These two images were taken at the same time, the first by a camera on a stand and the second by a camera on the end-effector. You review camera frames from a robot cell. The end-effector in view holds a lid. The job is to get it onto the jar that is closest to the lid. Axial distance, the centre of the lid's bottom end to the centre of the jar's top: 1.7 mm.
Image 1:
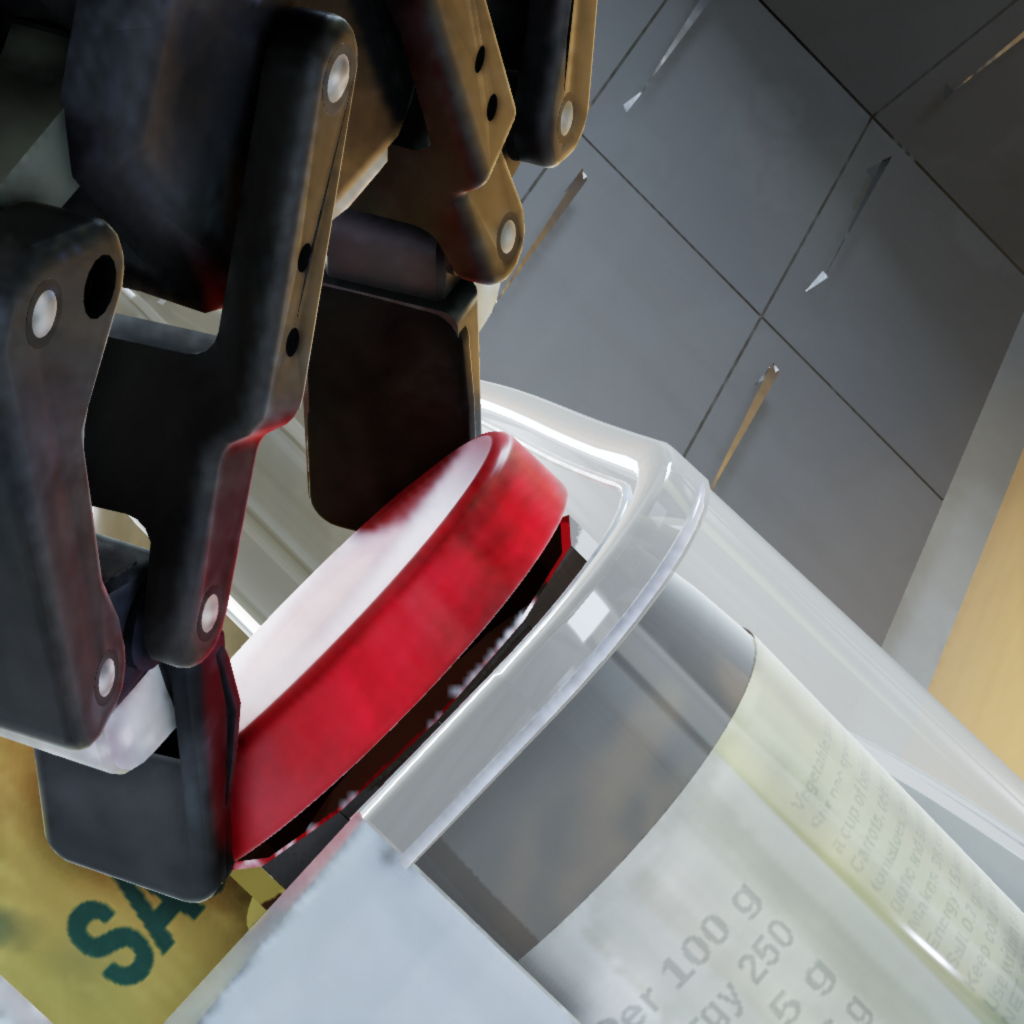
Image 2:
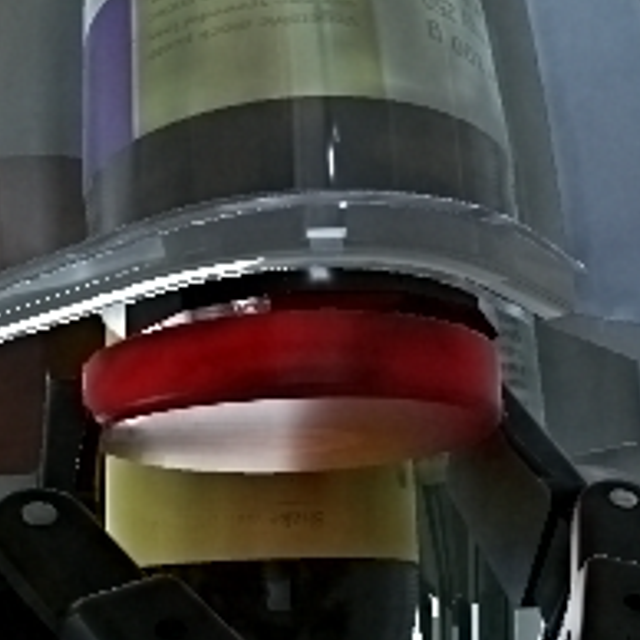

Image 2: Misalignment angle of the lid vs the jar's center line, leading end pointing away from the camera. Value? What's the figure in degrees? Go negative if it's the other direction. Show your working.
If it were straight, the lid would be seen about 76° from end-on
It's seen about 76° from end-on
Its back end leans 76 - 76 = 0°
So: 0
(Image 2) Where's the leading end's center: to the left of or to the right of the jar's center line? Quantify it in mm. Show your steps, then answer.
Leading end at [291, 371], jar at [310, 354]
Gap along the axis ≈ 1.7 mm
Pushed straight on, it lands at [290, 361]
Its miss has a component of 20.0 px to the left
Scale that way ≈ 6.52 px/mm
Offset = 20.0 / 6.52 = 3.1 mm
So: Left, 3.1 mm
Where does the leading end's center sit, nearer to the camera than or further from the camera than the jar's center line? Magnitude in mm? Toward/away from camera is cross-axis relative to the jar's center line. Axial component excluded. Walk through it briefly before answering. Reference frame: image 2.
Image 2: leading end at [291, 371], jar at [310, 354]
Image 1: leading end at [376, 681], jar at [396, 689]
Let g be the gap along the axis, d the offset away from image 2's camera, and s the offset to the right in image 2
s ≈ -3.1 mm
In image 2 it looks 2.4 mm out along the axis: 0.97 g + 0.26 d = 2.4
In image 1 it looks 0.9 mm across the axis (down is positive): 0.83 d + 0.56 s = 0.9
Solving: g = 1.6 mm, d = 3.2 mm
So: Further, 3.2 mm
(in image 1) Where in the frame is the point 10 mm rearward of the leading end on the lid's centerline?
[316, 622]
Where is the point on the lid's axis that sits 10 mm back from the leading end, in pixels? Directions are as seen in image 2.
[293, 435]
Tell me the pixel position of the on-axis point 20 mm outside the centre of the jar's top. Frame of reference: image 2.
[317, 486]
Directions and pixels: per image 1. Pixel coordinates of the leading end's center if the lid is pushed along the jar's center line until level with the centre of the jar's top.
[386, 690]
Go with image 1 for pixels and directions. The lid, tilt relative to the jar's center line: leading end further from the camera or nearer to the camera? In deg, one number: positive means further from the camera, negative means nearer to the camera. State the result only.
-1
